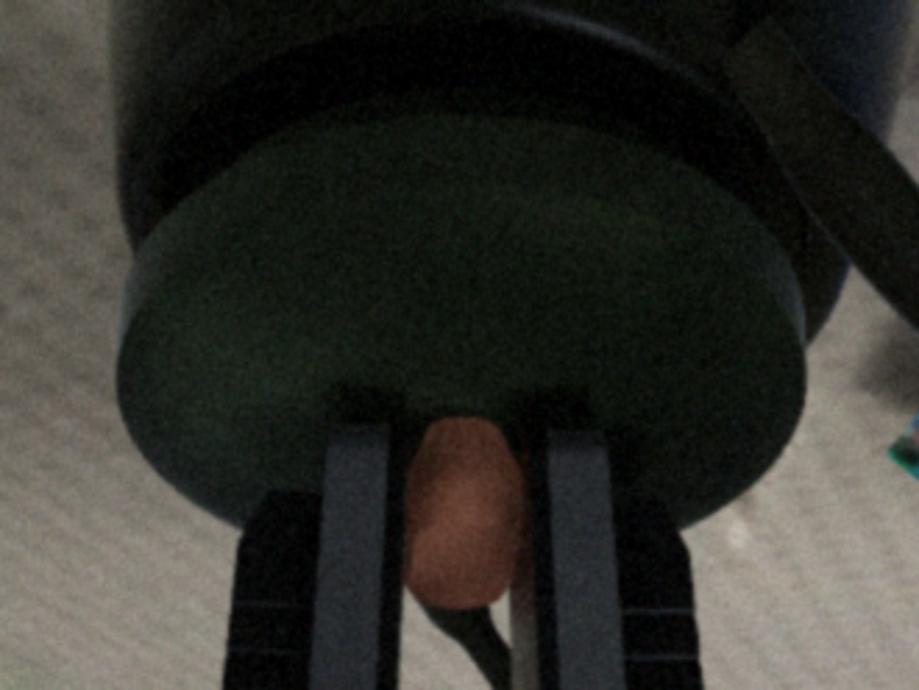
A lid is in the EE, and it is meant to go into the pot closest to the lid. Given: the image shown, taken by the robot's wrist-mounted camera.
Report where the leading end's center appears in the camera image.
(462, 298)
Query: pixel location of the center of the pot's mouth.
(477, 283)
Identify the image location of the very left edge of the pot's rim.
(150, 243)
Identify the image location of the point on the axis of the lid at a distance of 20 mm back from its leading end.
(462, 466)
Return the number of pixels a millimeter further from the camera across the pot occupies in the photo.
6.0
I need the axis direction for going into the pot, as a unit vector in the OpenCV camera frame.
[0.09, -0.87, 0.48]
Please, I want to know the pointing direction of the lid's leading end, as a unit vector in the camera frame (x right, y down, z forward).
[-0.01, -0.88, 0.48]
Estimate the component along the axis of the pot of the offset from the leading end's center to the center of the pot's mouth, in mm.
5.4
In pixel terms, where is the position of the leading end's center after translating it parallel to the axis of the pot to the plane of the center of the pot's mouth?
(467, 257)
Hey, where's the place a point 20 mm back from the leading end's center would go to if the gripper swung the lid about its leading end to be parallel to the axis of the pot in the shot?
(442, 465)
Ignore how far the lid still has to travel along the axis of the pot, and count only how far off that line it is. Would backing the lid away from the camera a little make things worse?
No
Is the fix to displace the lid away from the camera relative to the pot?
Yes
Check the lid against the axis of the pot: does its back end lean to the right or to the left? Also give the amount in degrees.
5.6° right
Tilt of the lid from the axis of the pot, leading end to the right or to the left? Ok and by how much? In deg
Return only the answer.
5.6° left
